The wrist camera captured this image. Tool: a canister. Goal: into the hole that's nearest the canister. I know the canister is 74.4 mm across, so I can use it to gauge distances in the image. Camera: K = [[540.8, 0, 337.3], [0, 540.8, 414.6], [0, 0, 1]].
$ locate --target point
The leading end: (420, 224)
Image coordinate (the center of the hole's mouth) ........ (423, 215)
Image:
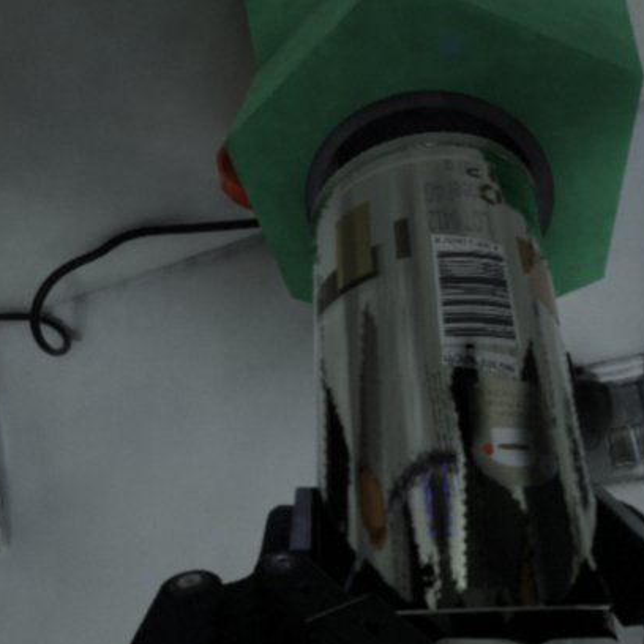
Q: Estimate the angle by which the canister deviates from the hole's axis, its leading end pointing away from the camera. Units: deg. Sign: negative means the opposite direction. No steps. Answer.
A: -10

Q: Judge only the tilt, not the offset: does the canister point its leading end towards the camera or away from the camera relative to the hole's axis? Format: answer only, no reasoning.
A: Towards

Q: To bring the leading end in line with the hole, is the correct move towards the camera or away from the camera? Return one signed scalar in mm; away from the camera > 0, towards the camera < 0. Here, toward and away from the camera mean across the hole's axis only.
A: 7.7

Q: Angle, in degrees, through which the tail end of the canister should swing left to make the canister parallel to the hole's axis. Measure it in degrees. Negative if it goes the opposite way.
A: 11

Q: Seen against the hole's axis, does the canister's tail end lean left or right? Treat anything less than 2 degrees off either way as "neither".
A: Right
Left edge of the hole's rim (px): (318, 206)
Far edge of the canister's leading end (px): (409, 288)
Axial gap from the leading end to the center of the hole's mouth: 14.7 mm
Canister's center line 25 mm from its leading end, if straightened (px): (413, 277)
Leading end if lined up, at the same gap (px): (420, 243)
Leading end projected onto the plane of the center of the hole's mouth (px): (423, 197)
